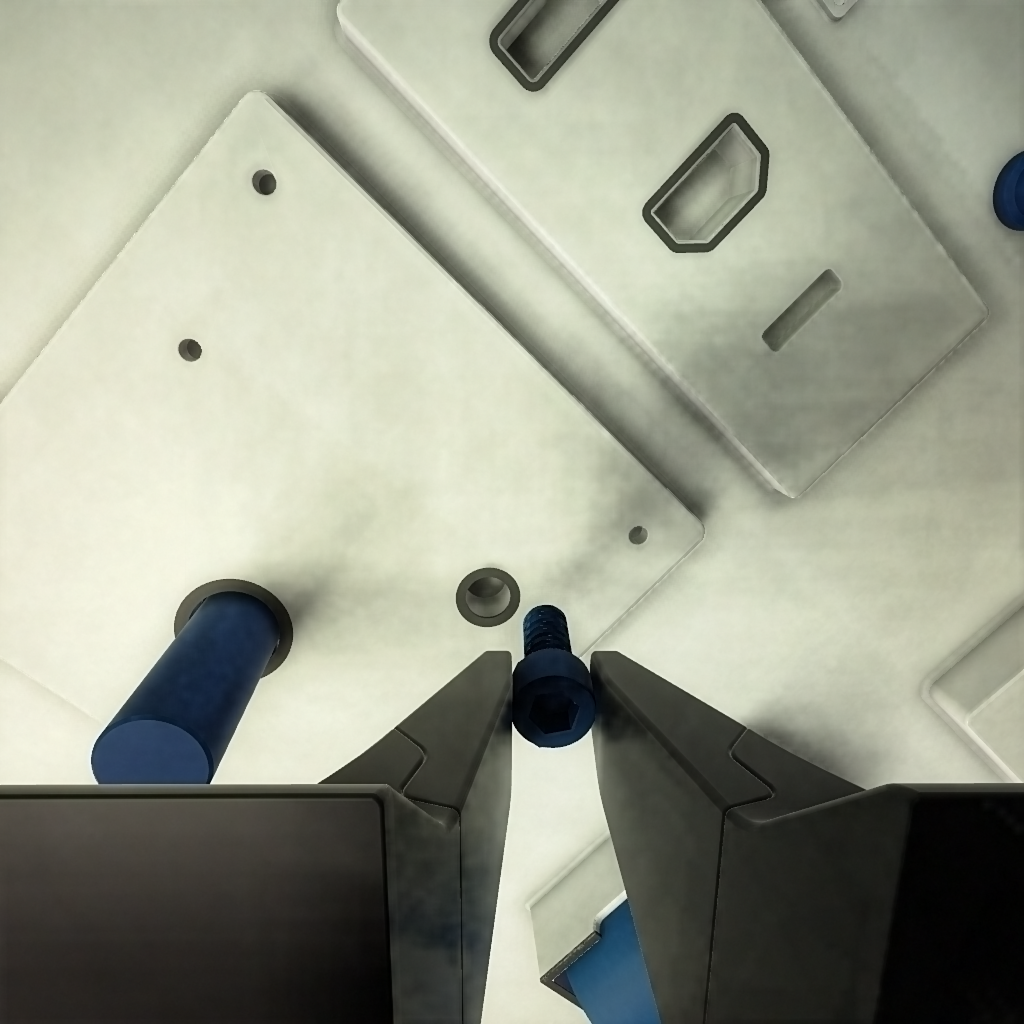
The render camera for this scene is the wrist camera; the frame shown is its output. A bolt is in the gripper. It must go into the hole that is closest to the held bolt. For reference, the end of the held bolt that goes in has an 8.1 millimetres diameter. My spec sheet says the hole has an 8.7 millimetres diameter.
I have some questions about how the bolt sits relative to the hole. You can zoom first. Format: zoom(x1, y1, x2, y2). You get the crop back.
zoom(390, 500, 660, 770)
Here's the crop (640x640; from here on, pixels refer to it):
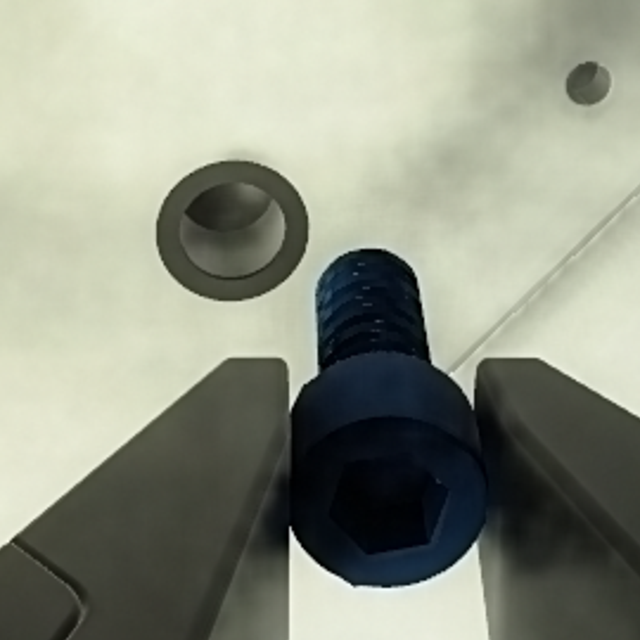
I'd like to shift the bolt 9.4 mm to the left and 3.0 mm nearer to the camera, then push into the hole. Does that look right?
Not yet. Swing the bolt's rear end 6° to the right, pivoting on its leading end. Then make that move, and push it straight in.
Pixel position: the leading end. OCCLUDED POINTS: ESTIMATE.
(367, 291)
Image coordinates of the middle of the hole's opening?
(232, 232)
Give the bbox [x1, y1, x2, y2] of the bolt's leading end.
[315, 244, 418, 337]
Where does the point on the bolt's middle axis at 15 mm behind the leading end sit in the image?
(376, 391)
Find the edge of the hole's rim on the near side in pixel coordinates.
(220, 183)
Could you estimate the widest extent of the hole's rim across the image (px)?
106 px
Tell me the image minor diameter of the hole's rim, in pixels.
97 px
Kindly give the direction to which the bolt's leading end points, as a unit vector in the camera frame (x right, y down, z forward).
[0.00, -0.31, 0.95]
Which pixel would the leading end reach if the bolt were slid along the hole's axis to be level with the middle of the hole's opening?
(350, 237)
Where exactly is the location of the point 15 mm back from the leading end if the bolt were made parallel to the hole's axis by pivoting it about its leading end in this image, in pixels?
(397, 388)
